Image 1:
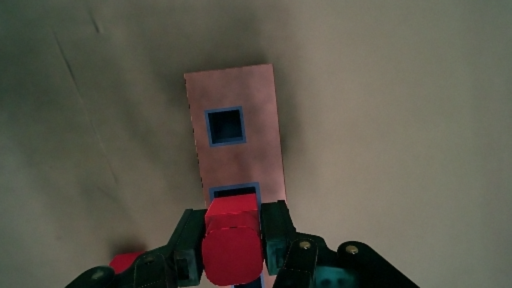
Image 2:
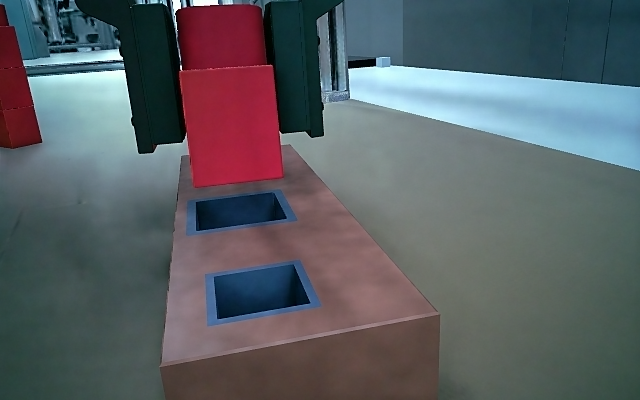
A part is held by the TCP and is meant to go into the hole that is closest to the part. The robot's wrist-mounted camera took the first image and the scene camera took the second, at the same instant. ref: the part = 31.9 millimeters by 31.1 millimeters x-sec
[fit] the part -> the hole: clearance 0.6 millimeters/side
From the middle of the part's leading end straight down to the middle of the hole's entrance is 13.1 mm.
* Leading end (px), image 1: [237, 217]
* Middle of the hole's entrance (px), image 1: [237, 208]
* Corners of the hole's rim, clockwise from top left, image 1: [213, 191], [255, 186], [259, 225], [219, 230]
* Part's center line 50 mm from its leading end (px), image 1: [233, 248]
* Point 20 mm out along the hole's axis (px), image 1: [236, 221]
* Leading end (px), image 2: [236, 177]
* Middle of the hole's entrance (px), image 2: [238, 209]
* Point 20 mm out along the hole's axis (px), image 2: [232, 159]
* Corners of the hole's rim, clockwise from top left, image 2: [195, 201], [273, 192], [287, 218], [195, 231]
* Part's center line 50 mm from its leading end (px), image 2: [221, 38]
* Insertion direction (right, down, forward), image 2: [0.05, 0.94, 0.33]
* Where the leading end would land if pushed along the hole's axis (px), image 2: [240, 209]
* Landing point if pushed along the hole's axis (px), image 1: [238, 209]

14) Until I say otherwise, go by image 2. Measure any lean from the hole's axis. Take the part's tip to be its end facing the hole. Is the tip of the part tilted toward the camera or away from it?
toward

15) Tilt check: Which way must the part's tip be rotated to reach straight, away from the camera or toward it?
The tip must be rotated 8° away from the camera.

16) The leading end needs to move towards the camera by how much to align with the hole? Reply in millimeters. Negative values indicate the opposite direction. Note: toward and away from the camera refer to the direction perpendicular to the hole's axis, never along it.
0

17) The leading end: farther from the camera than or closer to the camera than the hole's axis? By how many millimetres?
0 mm

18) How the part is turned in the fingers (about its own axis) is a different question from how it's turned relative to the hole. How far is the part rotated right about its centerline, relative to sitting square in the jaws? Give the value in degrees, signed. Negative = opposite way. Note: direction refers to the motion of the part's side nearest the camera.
1

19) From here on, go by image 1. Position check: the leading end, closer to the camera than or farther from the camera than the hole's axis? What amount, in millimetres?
0 mm

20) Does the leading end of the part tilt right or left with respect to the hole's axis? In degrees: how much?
Right, 1°
